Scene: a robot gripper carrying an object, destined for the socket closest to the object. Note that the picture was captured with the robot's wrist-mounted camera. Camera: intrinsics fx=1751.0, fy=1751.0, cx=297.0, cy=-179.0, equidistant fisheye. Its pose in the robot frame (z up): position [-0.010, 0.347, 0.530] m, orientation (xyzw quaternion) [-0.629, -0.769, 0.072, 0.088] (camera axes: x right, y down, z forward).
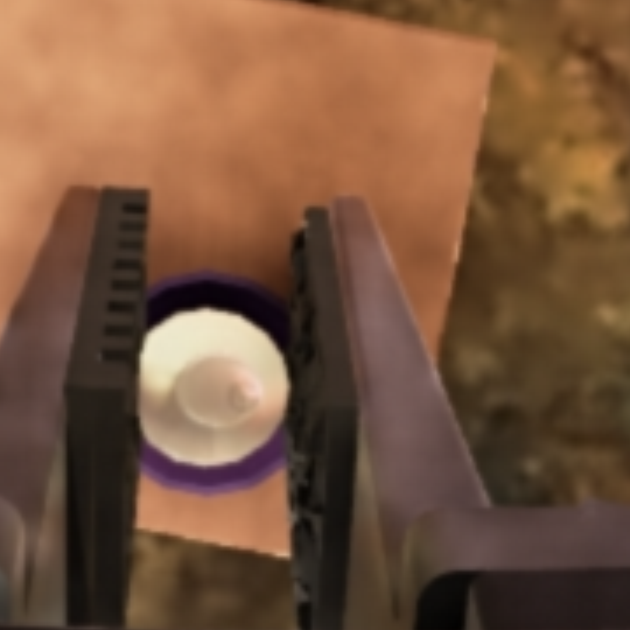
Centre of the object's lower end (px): [206, 387]
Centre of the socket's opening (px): [207, 383]
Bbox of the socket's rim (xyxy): [104, 282, 311, 484]
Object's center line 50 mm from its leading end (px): [223, 392]
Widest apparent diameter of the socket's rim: 212 px
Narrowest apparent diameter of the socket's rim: 202 px
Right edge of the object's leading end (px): [286, 387]
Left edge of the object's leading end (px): [126, 386]
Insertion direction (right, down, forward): [-0.05, 0.22, 0.97]
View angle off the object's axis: 1 degree
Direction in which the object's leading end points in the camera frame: [-0.07, 0.31, 0.95]

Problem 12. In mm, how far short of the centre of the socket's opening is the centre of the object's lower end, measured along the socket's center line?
Hard to tell when looking along the axis: roughly 0 to 12 mm. A side view would help.
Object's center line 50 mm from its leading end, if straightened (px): [200, 466]
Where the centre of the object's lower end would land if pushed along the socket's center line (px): [206, 384]

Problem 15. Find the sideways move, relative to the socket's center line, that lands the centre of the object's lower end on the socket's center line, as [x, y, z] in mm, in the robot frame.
[-0.1, 0.1, 0.0]

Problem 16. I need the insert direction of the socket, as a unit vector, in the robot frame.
[0.00, 0.00, -1.00]

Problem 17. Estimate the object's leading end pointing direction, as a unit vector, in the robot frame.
[0.10, -0.01, -1.00]

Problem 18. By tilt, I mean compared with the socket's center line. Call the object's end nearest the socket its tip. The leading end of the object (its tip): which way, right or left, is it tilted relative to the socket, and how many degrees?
Left, 2°

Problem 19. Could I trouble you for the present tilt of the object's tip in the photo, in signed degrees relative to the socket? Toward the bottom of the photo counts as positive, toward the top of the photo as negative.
+5°
